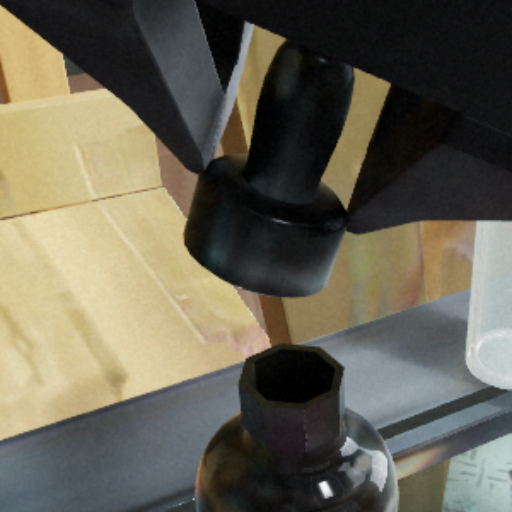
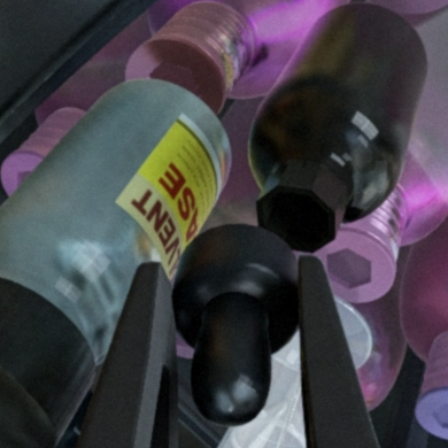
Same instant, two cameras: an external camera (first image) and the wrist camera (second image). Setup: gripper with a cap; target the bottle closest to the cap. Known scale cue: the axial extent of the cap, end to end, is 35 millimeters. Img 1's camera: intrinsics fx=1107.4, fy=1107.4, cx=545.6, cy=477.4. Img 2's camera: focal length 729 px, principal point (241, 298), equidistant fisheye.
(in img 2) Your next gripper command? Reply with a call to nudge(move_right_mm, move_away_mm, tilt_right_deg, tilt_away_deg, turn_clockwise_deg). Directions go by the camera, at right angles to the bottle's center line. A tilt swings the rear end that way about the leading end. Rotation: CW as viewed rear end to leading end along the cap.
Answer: nudge(5.3, 0.2, -12, 15, 0)
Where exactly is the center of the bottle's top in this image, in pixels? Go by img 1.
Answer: (291, 375)
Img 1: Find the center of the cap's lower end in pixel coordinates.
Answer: (255, 261)
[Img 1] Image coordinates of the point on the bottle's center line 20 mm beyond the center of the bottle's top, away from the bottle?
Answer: (285, 272)
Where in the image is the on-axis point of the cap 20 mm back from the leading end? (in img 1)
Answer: (292, 141)
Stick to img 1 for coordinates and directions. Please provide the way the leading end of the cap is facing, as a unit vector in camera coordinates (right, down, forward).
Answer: [-0.40, 0.75, 0.53]
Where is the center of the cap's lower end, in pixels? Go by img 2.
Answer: (238, 274)
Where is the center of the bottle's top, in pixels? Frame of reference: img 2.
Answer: (295, 220)
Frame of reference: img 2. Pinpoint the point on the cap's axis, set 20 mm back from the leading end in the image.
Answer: (233, 345)
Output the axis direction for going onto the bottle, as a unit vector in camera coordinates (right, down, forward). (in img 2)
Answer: [0.32, -0.68, 0.66]
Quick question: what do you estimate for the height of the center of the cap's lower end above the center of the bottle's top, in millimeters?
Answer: 20
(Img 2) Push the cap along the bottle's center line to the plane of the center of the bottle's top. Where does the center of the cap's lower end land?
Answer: (271, 208)
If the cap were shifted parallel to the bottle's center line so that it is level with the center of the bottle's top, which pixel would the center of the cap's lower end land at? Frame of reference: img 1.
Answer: (264, 364)
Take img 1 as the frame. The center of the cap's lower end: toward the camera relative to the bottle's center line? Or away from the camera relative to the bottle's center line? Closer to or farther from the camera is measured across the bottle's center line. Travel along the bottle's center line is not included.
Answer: Away
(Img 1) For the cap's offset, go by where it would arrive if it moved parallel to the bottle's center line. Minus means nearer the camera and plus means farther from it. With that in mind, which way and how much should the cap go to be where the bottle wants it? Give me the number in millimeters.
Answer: -3 mm
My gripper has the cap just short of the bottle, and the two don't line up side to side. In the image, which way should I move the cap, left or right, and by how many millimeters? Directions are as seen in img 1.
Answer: Right, 4 mm
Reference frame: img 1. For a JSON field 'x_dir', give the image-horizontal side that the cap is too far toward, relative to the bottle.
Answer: left
